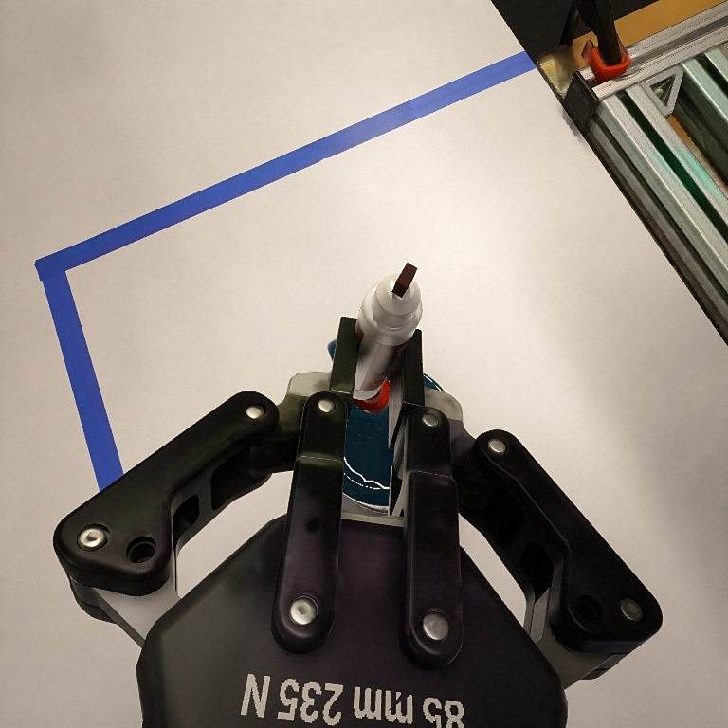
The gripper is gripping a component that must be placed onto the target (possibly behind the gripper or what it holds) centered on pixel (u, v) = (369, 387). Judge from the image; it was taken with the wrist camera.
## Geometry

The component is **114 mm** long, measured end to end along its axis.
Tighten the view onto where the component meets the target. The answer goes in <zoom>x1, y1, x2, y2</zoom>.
<zoom>310, 330, 410, 430</zoom>
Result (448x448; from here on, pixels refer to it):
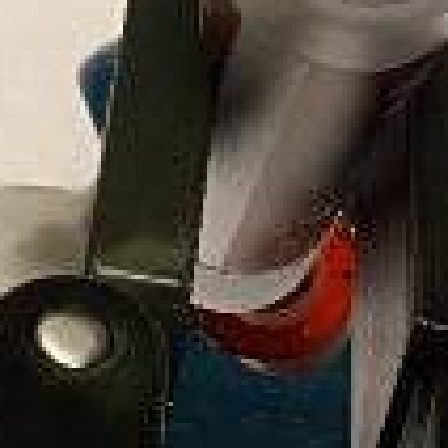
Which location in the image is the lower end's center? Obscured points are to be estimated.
[229, 222]
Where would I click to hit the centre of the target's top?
[265, 257]
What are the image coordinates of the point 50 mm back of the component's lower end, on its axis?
[291, 79]
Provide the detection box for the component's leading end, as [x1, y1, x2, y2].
[138, 134, 320, 312]
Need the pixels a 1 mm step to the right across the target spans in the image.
10.0
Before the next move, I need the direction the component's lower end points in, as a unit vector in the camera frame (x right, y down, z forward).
[-0.10, 0.25, 0.96]
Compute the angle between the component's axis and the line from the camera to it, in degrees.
14°
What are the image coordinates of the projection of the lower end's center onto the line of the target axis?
[263, 253]
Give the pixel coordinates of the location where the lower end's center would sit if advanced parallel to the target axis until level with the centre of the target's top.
[232, 227]
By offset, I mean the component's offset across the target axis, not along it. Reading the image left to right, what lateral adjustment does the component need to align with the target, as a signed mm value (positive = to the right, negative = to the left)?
+3.3 mm
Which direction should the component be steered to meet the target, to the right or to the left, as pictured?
It should be steered to the right.
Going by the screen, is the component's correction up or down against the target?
The correction is down on the screen.
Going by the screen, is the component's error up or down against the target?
The error is up on the screen.
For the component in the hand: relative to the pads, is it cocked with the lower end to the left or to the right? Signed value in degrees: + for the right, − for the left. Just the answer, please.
0
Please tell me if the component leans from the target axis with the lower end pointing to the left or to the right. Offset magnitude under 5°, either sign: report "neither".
left
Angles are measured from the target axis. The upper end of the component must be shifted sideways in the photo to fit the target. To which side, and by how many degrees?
Left, 12°
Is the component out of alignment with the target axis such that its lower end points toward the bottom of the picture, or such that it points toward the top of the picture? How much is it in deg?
up, 1°
